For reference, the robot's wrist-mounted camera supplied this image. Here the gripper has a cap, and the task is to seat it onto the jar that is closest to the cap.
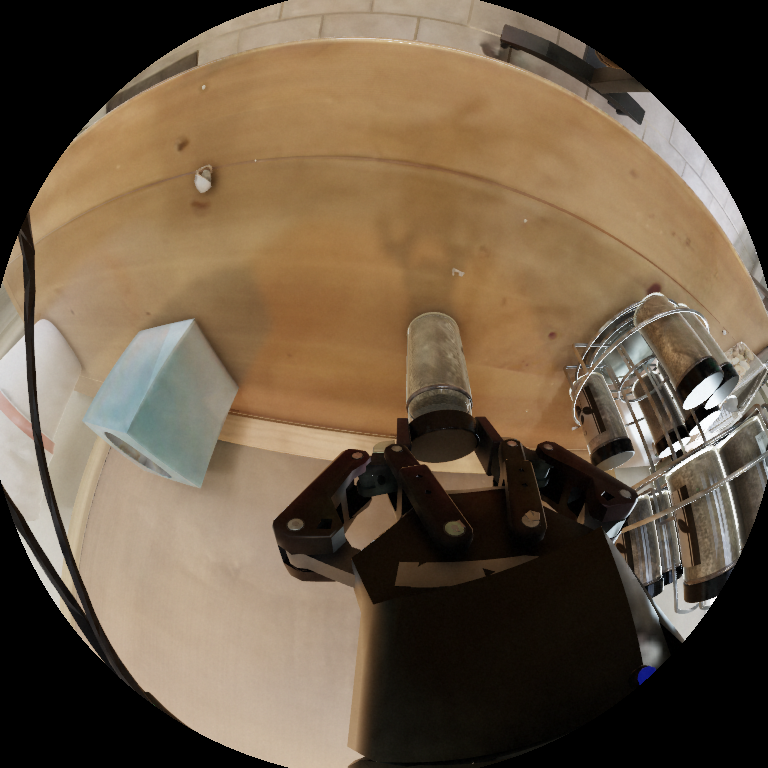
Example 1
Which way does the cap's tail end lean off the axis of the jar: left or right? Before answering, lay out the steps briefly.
Leading end at (441, 430)
10 mm back along its center line: (442, 444)
If it were straight, that would be at (441, 444)
The difference has a component of 1.2 px right
At about 1.67 px/mm, that's 1.2 / 1.67 = 0.7 mm
Its tail end leans asin(0.7 / 10) = 4° that way, so its leading end points left
Final answer: right

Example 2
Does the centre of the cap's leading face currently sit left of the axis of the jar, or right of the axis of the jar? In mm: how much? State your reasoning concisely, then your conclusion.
Leading end at (441, 430), jar at (440, 422)
Gap along the axis ≈ 3.5 mm
Pushed straight on, it lands at (440, 425)
Its miss has a component of 0.3 px right
Scale that way ≈ 1.61 px/mm
Offset = 0.3 / 1.61 = 0.2 mm
Final answer: right, 0.2 mm

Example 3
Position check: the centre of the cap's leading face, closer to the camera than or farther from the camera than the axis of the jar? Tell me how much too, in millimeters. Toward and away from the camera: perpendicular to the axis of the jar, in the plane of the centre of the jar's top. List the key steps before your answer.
Leading end at (441, 430), jar at (440, 422)
Gap along the axis ≈ 3.5 mm
Pushed straight on, it lands at (440, 425)
Its miss has a component of 2.5 px farther from the camera
Scale that way ≈ 0.84 px/mm
Offset = 2.5 / 0.84 = 3.0 mm
Final answer: farther, 3.0 mm
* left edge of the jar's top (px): (408, 424)
